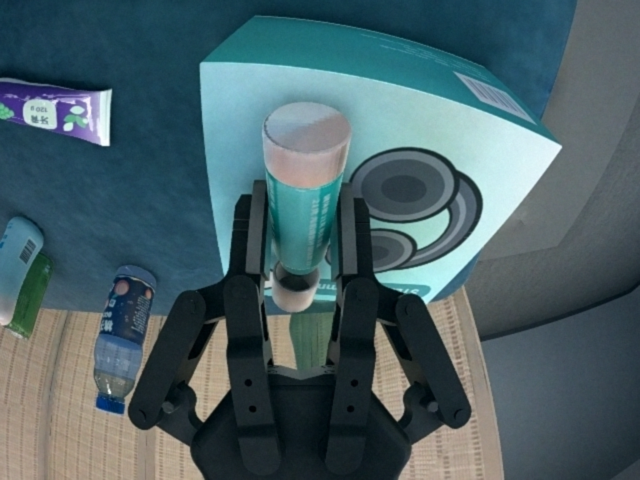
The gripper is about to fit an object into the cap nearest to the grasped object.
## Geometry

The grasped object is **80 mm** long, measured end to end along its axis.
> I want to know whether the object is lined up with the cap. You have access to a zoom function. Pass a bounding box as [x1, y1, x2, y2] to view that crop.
[180, 100, 400, 320]
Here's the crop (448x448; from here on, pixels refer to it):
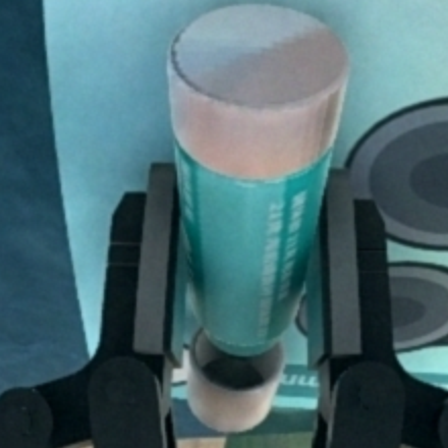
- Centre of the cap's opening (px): [238, 351]
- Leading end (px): [244, 317]
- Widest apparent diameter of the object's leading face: 85 px
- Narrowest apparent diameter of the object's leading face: 74 px
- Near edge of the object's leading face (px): [237, 356]
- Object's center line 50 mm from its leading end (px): [251, 185]
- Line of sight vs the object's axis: 28°
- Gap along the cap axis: 0.012 m
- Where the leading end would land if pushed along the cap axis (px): [239, 343]
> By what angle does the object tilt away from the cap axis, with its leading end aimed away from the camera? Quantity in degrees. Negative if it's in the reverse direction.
+8
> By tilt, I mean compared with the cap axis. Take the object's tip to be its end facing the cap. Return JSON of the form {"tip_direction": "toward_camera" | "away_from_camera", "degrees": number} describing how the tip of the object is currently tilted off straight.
{"tip_direction": "away_from_camera", "degrees": 8}
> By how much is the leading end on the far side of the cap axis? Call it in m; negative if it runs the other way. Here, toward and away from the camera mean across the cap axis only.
+0.002
